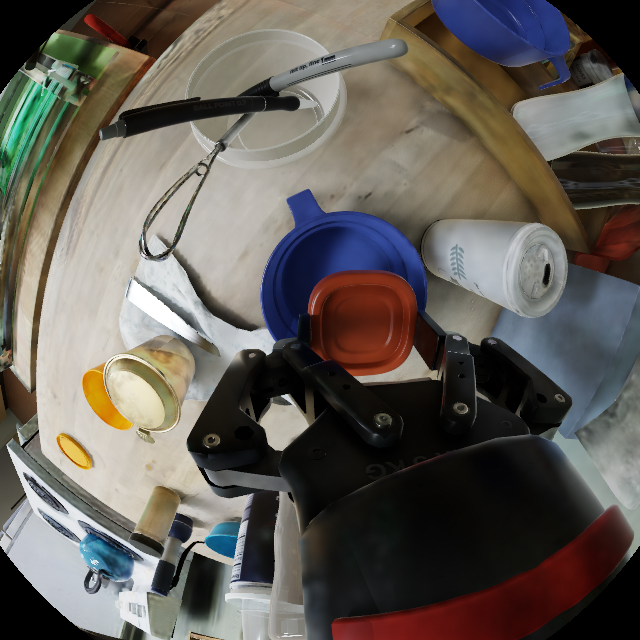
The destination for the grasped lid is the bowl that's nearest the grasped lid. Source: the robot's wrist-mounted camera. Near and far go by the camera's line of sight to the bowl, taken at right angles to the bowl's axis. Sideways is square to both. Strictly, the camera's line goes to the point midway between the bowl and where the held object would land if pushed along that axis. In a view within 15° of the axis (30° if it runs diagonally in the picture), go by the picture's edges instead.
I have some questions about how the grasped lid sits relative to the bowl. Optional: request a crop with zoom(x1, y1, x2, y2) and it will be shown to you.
zoom(230, 170, 530, 470)
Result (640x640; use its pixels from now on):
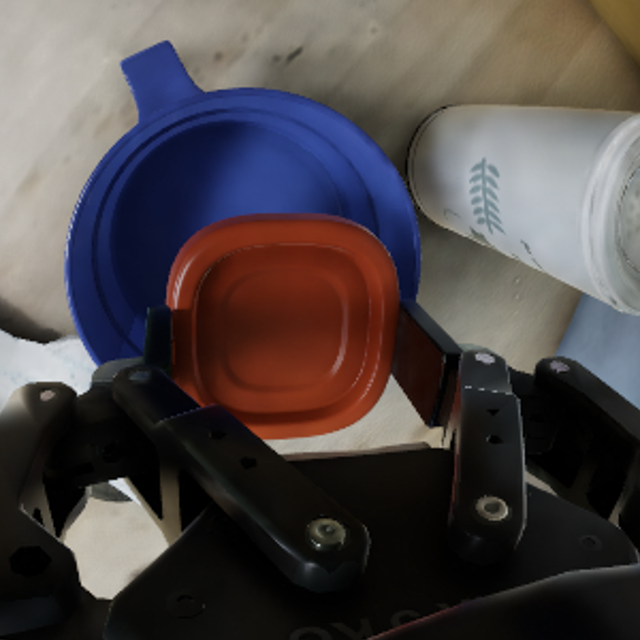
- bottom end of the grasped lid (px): x=282, y=327
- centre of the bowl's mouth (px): x=249, y=276
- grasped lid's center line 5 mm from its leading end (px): x=285, y=333
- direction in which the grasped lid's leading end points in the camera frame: [-0.04, -0.33, 0.94]
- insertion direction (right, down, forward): [-0.03, -0.34, 0.94]
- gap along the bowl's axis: 2.0 mm
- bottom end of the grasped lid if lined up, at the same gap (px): x=250, y=278
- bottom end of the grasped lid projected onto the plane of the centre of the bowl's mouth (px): x=281, y=325
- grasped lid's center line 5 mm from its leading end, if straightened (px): x=285, y=334

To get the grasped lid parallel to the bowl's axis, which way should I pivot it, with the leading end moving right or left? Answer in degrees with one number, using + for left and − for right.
-1

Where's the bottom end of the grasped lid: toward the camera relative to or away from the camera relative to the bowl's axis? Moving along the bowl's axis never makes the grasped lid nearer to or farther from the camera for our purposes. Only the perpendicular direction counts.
away

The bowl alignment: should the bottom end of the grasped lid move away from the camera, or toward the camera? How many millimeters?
17.9 mm toward

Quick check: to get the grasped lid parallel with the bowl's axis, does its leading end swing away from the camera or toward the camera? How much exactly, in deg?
0°
